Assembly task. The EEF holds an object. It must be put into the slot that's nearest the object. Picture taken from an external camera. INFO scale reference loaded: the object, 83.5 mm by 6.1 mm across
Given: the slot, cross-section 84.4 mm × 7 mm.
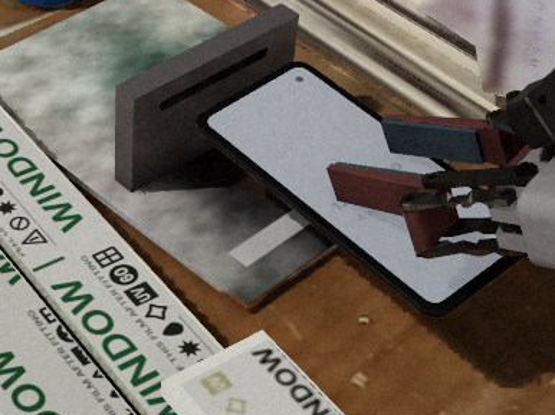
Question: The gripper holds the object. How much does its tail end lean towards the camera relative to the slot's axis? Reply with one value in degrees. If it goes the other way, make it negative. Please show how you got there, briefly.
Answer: Leading end at (244, 90)
50 mm back along its center line: (305, 137)
If it were straight, that would be at (308, 133)
The difference has a component of 0.5 px towards the camera
At about 0.9 px/mm, that's 0.5 / 0.9 = 0.6 mm
Its tail end leans asin(0.6 / 50) = 1° that way, so its leading end points away from the camera
=> 1
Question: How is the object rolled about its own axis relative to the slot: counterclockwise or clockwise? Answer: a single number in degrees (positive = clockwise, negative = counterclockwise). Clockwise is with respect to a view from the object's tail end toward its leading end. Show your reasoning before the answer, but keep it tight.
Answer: Across its leading end, its midline runs from (197, 117) to (290, 64)
Matched to the slot, that would run from (197, 113) to (289, 68)
So it's rolled about 5° counterclockwise
=> -5
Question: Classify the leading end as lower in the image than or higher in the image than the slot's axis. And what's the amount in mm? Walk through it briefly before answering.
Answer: Leading end at (244, 90), slot at (215, 78)
Gap along the axis ≈ 20.7 mm
Pushed straight in, it lands at (219, 73)
Its miss has a component of 6.8 px up in the image
Scale that way ≈ 1.75 px/mm
Offset = 6.8 / 1.75 = 3.9 mm
=> Higher, 3.9 mm
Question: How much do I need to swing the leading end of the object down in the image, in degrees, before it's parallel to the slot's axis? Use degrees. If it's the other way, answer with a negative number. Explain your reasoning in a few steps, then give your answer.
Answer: Leading end at (244, 90)
50 mm back along its center line: (305, 137)
If it were straight, that would be at (308, 133)
The difference has a component of 4.3 px down in the image
At about 1.84 px/mm, that's 4.3 / 1.84 = 2.3 mm
Its tail end leans asin(2.3 / 50) = 3° that way, so its leading end points up in the image
=> 3
